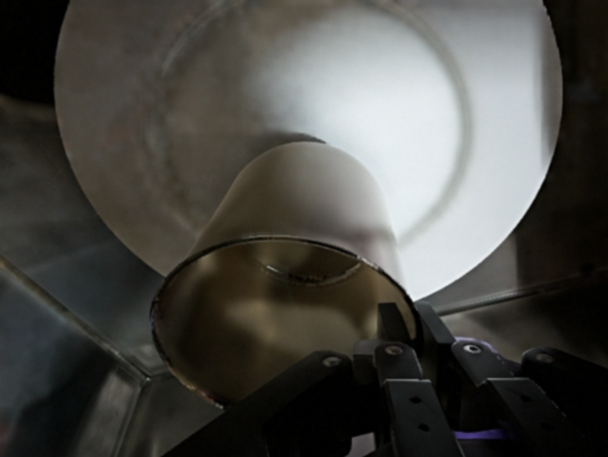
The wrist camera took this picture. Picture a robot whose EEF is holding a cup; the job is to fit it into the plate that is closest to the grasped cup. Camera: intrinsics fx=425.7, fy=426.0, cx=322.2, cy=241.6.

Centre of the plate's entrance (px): (306, 176)
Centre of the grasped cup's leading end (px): (308, 216)
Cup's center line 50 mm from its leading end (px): (304, 284)
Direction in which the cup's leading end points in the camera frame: [0.00, -0.60, 0.80]
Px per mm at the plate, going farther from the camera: 1.8
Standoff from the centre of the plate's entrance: 3 mm
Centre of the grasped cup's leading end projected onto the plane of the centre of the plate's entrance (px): (308, 212)

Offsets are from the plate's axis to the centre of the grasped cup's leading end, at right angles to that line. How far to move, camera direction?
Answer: 21 mm toward the camera.

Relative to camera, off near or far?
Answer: Far

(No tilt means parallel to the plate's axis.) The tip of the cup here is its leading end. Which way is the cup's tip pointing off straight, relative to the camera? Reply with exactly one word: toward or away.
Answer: away

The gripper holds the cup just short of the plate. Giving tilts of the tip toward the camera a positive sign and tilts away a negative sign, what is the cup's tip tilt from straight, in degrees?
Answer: -5°
